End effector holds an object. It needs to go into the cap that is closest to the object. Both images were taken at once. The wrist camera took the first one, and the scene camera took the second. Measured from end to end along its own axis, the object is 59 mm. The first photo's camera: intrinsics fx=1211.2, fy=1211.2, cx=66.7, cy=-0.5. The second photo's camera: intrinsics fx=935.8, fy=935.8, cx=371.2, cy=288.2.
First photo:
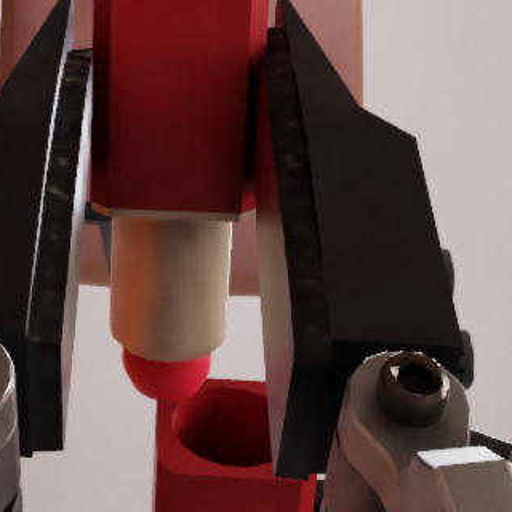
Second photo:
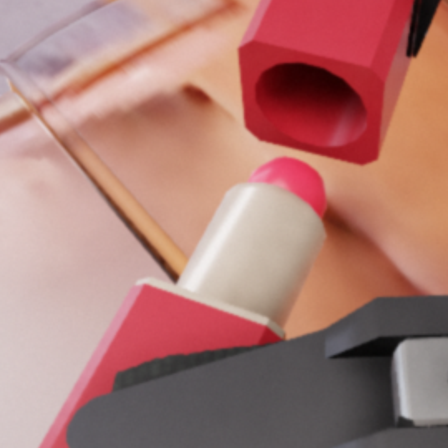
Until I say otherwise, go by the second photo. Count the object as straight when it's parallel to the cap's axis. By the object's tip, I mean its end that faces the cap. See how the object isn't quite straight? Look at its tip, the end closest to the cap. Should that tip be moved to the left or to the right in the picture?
Left
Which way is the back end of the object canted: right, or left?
It's canted left.
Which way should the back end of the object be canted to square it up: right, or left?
It should be canted right.
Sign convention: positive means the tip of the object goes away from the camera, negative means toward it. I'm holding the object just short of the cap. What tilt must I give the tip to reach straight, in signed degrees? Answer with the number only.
2
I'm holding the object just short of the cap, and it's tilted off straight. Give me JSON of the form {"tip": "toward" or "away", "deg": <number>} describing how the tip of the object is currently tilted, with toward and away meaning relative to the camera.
{"tip": "toward", "deg": 2}
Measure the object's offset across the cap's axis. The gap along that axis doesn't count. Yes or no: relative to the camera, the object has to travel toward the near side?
Yes
